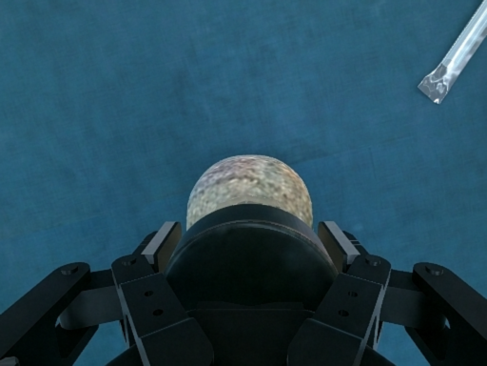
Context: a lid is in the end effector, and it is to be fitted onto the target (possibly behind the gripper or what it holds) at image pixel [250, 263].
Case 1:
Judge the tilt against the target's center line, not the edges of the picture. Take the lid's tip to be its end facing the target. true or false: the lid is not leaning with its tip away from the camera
true
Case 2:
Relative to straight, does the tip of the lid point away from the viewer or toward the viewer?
toward
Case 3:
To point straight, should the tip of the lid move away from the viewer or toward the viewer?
away
